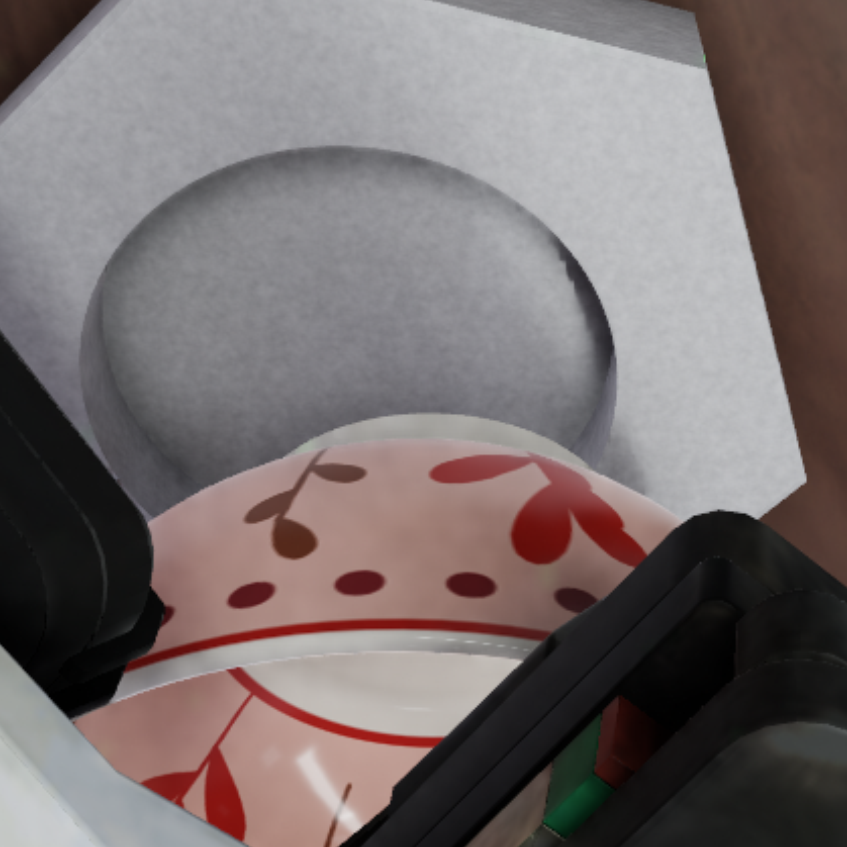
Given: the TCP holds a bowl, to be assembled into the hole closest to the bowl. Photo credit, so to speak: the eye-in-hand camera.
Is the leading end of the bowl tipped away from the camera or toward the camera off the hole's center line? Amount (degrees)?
Toward, 13 deg

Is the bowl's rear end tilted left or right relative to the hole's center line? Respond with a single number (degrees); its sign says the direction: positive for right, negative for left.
2

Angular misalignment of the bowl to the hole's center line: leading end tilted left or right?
Left

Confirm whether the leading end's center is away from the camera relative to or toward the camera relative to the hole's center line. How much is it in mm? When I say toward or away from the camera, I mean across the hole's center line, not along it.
Away, 15.4 mm

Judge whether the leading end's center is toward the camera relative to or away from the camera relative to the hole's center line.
Away
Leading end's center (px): (436, 543)
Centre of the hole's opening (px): (351, 386)
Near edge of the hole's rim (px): (377, 148)
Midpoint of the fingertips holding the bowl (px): (699, 607)
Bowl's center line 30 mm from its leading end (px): (424, 724)
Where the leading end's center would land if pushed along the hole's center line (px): (441, 480)
